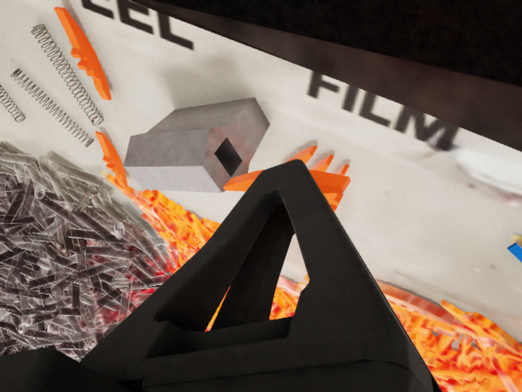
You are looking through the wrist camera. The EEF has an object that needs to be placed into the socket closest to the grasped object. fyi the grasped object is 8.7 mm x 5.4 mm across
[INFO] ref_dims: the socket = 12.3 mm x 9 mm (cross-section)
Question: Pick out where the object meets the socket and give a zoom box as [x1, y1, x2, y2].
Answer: [150, 130, 290, 270]
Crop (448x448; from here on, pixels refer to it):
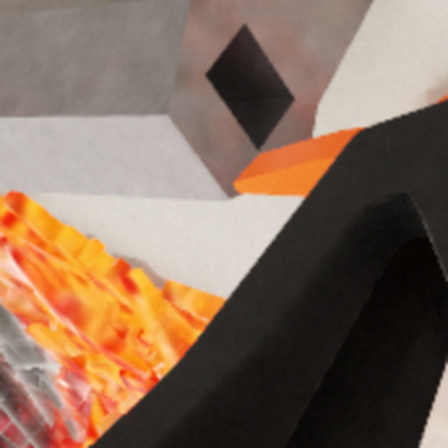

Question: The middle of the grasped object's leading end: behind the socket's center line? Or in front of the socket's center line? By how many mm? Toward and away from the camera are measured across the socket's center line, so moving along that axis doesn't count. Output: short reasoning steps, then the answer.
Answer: Leading end at [248, 172], socket at [251, 87]
Gap along the axis ≈ 5.8 mm
Pushed straight in, it lands at [213, 171]
Its miss has a component of 38.5 px toward the viewer
Scale that way ≈ 6.17 px/mm
Offset = 38.5 / 6.17 = 6.2 mm
Answer: 6.2 mm in front

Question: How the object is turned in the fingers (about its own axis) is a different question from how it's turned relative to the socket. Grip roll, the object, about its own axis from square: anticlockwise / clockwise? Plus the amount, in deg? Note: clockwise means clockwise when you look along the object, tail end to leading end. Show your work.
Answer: Across its leading end, its midline runs from [245, 165] to [252, 179]
Square in the fingers, that would run from [244, 166] to [253, 177]
So it's rolled about 12° clockwise
Answer: 12 deg clockwise
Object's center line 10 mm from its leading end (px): [314, 173]
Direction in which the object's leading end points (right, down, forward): [-0.76, -0.03, 0.65]
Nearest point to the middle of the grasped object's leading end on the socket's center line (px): [287, 86]
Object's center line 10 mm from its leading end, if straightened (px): [314, 174]
